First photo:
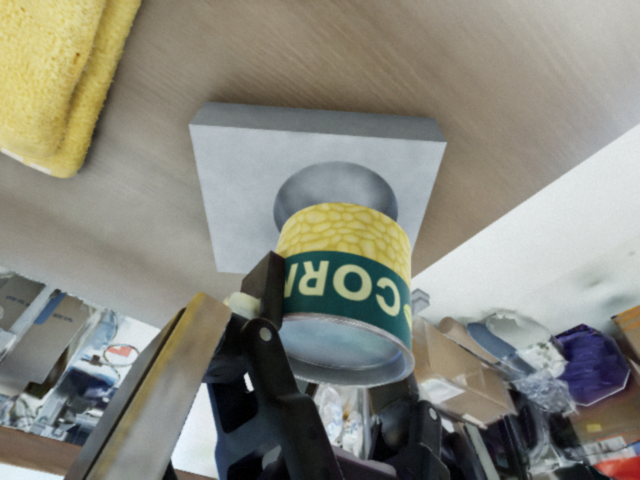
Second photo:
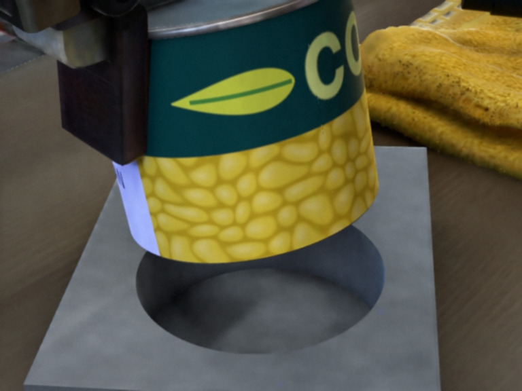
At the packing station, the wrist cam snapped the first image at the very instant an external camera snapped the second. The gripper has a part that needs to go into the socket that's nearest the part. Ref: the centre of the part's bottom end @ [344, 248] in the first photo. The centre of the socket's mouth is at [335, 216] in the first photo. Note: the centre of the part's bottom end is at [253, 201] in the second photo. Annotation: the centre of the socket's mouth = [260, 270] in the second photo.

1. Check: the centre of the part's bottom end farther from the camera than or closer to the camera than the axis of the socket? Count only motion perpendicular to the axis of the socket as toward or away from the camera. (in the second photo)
Closer
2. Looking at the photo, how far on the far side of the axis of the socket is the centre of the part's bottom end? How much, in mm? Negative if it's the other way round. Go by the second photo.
-4.5
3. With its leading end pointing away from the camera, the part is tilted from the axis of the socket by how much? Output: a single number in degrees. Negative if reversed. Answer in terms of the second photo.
-8
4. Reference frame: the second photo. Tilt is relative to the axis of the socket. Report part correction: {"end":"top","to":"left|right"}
{"end":"top","to":"right"}
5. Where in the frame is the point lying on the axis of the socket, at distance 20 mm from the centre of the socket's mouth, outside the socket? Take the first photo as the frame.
[334, 240]
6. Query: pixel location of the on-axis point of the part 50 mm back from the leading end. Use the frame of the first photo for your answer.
[330, 344]
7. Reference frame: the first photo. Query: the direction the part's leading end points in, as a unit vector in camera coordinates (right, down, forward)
[0.16, -0.76, 0.63]
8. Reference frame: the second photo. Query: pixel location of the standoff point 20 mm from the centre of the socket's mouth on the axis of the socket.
[257, 209]
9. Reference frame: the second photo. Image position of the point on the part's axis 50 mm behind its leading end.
[215, 11]
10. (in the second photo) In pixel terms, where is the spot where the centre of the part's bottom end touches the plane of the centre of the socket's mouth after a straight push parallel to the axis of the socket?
[257, 280]
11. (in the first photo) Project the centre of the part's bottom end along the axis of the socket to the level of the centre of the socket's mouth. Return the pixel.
[343, 217]
